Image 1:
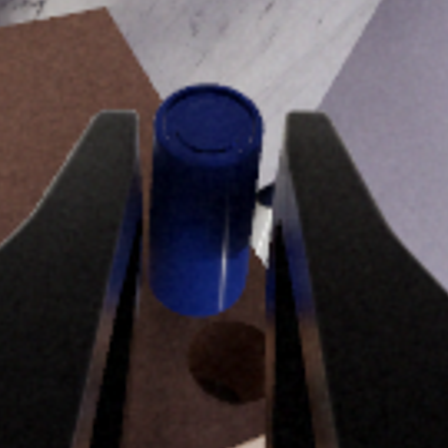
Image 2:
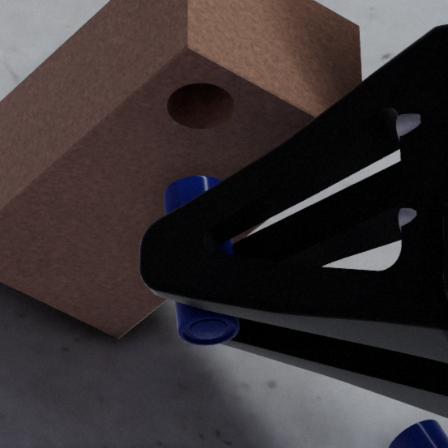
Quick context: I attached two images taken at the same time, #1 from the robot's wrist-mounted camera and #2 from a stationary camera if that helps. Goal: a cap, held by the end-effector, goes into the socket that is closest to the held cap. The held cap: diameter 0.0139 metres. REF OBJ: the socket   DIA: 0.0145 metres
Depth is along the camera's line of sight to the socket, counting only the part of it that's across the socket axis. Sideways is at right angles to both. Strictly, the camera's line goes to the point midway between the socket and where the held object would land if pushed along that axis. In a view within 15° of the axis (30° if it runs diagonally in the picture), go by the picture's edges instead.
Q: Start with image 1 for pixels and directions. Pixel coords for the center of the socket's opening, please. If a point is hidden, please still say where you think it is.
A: [234, 361]
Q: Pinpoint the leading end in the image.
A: [196, 274]
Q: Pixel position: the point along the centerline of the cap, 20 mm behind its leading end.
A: [203, 193]
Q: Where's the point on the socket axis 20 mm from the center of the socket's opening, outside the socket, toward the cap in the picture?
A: [270, 296]
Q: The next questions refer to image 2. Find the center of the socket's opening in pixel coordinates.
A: [200, 106]
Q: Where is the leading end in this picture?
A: [195, 192]
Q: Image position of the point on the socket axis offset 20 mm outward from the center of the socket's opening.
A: [200, 176]
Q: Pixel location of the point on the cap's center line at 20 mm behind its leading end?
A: [203, 273]
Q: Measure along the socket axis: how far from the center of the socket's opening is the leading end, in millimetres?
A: 15.4 mm
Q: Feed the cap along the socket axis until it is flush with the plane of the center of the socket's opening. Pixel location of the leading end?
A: [195, 138]
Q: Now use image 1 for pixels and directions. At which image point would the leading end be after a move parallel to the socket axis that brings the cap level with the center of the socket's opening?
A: [174, 326]
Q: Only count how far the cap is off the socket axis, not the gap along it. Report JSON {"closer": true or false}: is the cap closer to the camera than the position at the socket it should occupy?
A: {"closer": false}
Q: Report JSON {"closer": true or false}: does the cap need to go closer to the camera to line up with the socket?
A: {"closer": true}
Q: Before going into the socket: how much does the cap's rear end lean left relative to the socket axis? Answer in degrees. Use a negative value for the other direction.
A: 9
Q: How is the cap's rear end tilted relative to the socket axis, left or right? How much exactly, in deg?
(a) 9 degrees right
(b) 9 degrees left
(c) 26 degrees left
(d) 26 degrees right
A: b
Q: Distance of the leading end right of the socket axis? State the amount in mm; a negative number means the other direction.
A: -10.5
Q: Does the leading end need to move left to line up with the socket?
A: No
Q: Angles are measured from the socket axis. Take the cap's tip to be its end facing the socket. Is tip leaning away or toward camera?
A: away
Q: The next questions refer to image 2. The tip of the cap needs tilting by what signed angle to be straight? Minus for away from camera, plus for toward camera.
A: -9°
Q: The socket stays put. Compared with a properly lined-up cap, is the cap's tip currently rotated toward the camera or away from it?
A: The tip is rotated 9° toward the camera.
